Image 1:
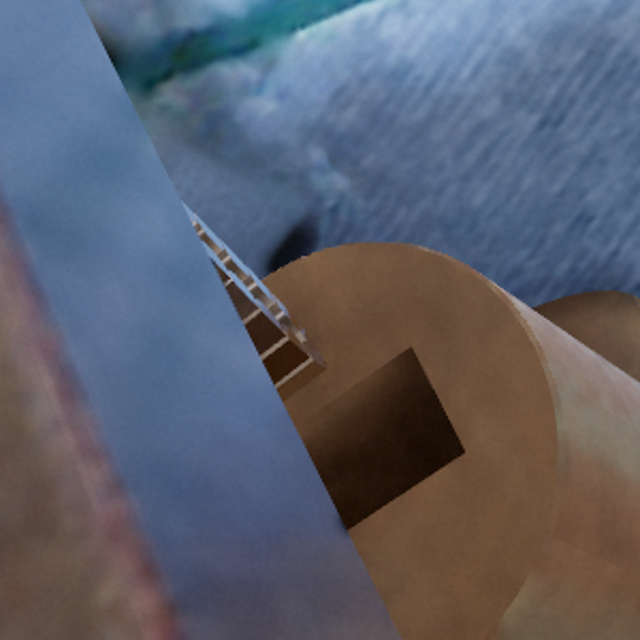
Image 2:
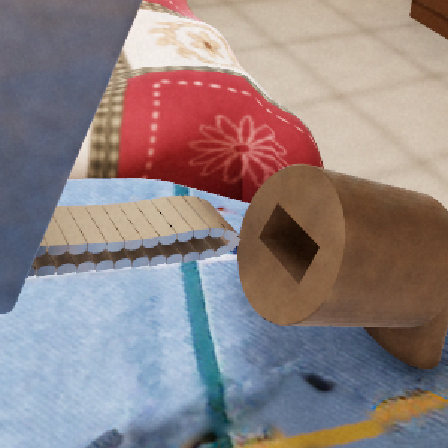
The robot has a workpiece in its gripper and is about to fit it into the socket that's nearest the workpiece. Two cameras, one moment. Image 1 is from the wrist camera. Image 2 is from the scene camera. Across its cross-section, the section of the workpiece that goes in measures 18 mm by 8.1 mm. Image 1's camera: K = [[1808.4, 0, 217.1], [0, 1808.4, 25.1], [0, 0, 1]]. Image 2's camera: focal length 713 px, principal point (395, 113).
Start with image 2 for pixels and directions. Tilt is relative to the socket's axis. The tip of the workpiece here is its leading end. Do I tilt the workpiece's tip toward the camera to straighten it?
No.
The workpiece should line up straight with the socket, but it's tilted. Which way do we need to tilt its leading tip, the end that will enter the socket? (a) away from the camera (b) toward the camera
a
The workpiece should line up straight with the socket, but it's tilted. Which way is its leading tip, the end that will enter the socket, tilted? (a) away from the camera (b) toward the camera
b
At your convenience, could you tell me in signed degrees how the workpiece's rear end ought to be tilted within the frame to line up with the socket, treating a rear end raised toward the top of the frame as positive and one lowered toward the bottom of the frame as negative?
+11°
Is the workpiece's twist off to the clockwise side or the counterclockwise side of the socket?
counterclockwise
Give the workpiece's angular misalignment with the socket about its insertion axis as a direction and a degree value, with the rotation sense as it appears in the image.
anticlockwise 7 deg
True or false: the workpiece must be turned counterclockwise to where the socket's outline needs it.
False
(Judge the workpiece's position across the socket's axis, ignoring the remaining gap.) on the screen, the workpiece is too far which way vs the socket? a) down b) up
b
